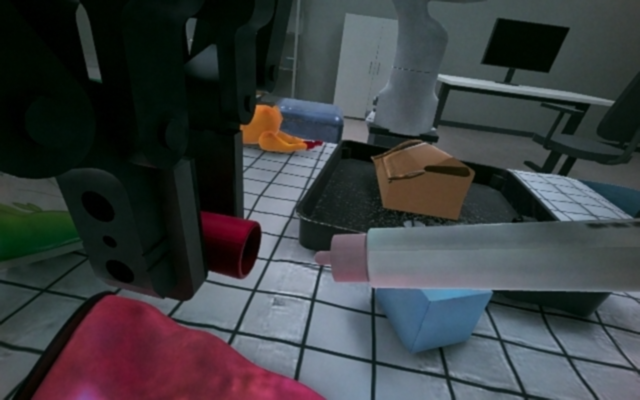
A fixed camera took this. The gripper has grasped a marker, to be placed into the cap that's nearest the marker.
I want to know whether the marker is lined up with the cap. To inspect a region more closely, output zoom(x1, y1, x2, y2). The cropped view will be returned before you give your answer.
zoom(180, 60, 520, 400)
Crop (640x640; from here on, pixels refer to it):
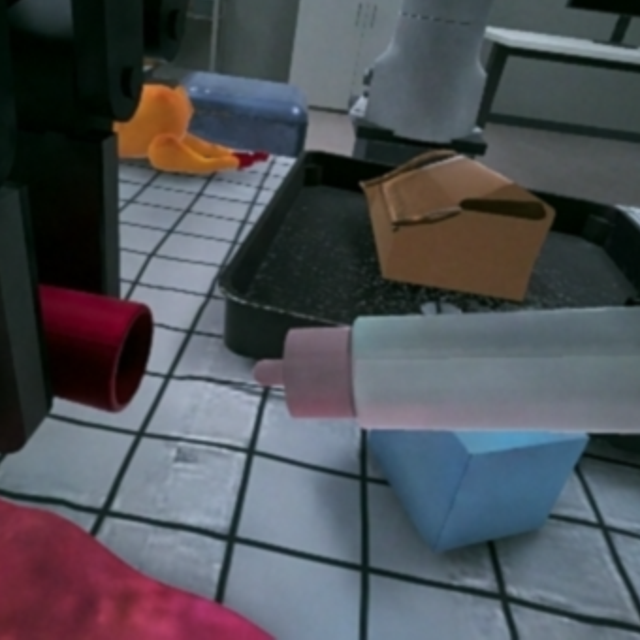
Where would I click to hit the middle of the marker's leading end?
(252, 372)
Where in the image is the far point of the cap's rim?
(147, 360)
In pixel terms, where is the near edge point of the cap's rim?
(119, 355)
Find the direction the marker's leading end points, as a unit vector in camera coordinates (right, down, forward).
[-0.96, 0.07, 0.27]
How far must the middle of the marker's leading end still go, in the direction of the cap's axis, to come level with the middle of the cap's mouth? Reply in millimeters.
18 mm
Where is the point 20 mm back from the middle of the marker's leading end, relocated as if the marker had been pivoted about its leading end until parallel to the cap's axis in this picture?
(389, 403)
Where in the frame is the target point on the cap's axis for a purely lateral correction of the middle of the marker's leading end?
(250, 384)
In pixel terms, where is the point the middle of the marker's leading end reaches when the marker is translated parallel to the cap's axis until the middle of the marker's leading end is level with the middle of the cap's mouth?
(138, 347)
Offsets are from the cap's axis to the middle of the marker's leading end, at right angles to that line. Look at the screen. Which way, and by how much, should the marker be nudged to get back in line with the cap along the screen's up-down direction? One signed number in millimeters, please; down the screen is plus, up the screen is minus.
+2 mm
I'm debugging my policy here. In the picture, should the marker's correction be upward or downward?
Downward
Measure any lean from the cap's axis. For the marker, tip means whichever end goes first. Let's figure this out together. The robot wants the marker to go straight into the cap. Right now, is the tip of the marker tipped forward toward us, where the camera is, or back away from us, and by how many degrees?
Back away from us, 13 degrees.
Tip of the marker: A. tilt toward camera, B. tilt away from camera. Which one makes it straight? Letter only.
A
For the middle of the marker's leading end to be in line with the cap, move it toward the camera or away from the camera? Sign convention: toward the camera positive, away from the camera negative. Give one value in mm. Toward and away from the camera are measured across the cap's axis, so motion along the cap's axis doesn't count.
1
